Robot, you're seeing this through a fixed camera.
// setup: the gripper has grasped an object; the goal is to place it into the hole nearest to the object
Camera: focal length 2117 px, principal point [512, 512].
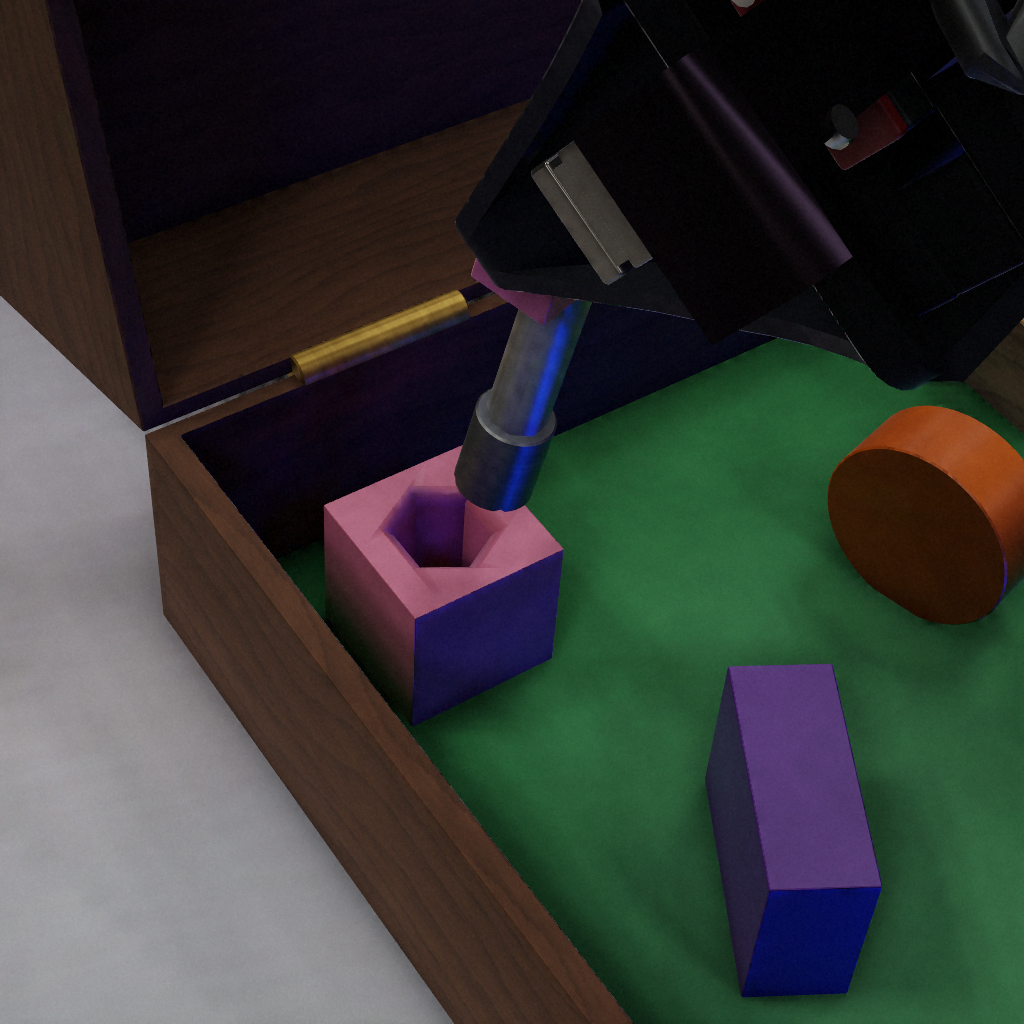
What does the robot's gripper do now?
Tilt the object's top 11° to the left, pivoting on its lower end. Shift the object 6.8 mm to the left and 6.2 mm away from the viewer. Then push it straight in.
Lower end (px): [493, 482]
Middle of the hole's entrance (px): [443, 526]
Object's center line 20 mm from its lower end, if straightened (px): [500, 379]
